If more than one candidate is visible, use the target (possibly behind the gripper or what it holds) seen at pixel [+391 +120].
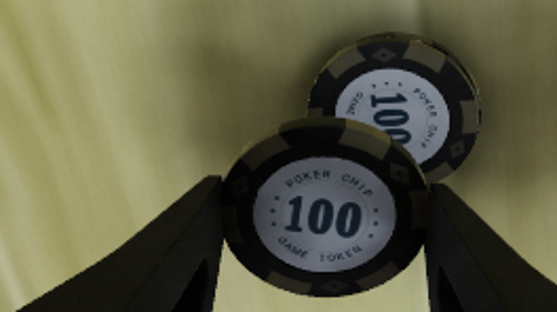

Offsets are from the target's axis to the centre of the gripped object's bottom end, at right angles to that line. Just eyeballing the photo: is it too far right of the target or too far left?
It's too far left.
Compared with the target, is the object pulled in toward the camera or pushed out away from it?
Pushed out
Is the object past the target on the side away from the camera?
Yes
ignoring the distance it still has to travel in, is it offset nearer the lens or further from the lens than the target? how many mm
further from the lens, 4.0 mm
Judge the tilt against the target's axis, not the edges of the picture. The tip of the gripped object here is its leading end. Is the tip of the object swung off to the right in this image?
No.
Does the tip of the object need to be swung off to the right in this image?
Yes.
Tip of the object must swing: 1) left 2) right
2
